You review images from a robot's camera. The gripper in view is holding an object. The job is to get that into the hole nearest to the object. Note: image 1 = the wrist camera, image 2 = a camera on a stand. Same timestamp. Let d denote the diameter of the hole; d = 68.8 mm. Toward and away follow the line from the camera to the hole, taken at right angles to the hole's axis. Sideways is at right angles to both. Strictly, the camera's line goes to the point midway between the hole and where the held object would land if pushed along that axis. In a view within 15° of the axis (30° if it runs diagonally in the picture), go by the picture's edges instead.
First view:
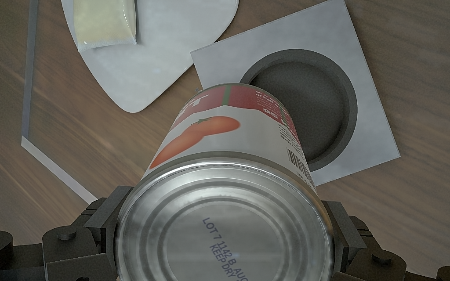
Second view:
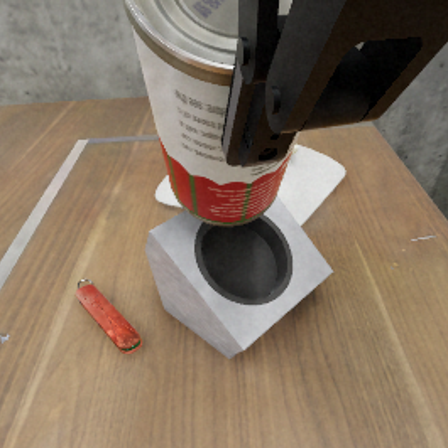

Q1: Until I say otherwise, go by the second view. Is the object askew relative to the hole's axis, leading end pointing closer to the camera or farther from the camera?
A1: farther
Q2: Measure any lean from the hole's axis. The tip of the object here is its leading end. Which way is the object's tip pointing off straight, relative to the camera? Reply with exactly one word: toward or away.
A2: away
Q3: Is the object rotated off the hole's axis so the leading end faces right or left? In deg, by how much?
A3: right, 11°
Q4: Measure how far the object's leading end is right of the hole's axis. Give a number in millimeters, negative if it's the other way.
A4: -41.4
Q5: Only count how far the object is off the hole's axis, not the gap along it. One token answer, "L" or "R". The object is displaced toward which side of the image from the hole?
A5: L
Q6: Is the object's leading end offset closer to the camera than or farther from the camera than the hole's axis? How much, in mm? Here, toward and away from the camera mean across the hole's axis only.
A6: farther, 7.0 mm
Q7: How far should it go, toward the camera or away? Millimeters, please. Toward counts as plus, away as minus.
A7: +7.0 mm
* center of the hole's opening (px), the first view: (294, 111)
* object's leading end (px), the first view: (233, 144)
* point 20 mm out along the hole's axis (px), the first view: (298, 109)
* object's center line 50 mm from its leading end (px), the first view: (229, 186)
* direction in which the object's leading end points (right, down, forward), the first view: [0.05, -0.34, 0.94]
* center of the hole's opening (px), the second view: (246, 254)
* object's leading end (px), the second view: (225, 173)
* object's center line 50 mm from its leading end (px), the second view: (228, 107)
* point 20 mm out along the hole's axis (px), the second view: (258, 242)
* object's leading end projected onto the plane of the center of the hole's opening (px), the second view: (205, 212)
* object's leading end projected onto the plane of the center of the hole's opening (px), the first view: (235, 143)
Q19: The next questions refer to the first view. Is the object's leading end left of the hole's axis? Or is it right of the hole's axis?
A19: left
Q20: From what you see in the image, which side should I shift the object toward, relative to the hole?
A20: The right
